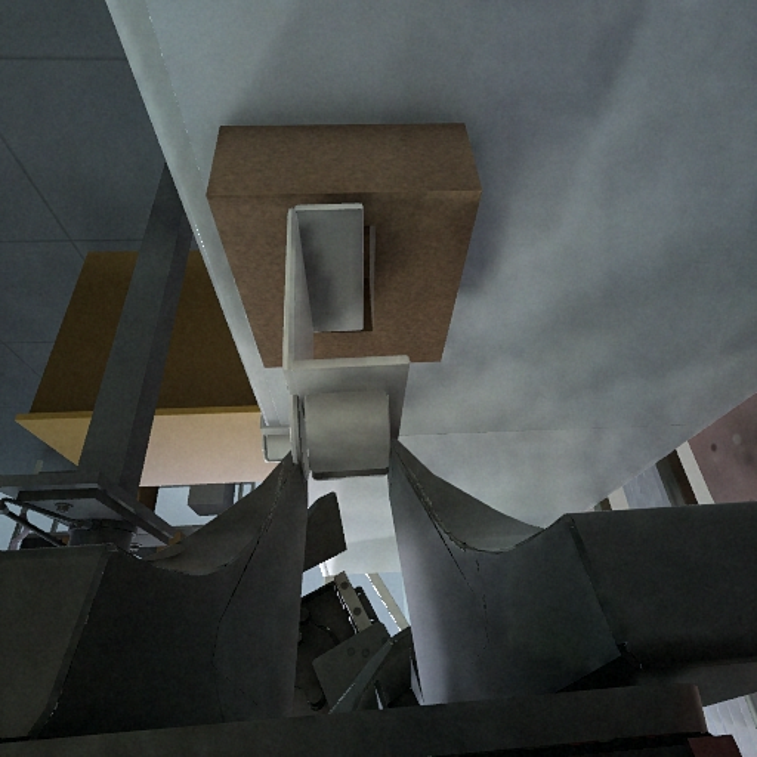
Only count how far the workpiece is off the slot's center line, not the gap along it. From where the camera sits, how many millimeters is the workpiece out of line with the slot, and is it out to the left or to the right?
4.9 mm, to the left

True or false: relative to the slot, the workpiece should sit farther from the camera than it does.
True

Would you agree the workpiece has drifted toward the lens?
Yes
